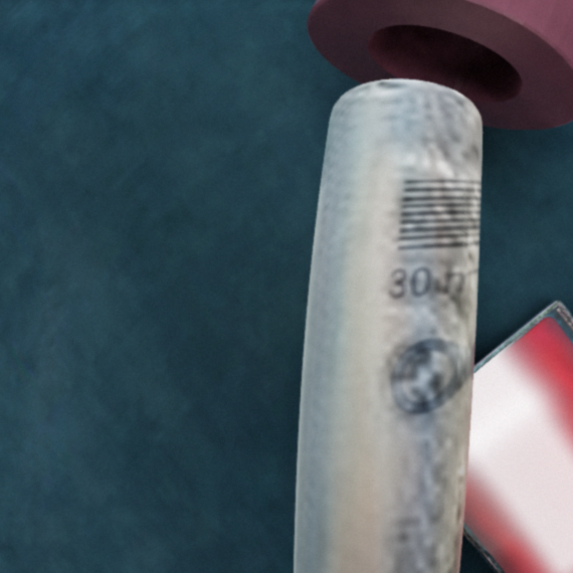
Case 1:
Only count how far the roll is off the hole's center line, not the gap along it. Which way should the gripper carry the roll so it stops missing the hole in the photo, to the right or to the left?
It should carry it to the right.
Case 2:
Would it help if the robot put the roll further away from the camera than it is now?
No
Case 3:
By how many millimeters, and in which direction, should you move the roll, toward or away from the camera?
1.2 mm toward the camera
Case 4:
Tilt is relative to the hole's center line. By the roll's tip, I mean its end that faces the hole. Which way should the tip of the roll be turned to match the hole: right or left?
Right
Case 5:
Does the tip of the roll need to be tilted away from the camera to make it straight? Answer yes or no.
no
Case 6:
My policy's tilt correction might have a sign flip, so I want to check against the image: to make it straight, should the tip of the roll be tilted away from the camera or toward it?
The tip should be tilted toward the camera.
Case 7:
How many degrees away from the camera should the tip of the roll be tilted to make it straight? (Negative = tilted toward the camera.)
-12°
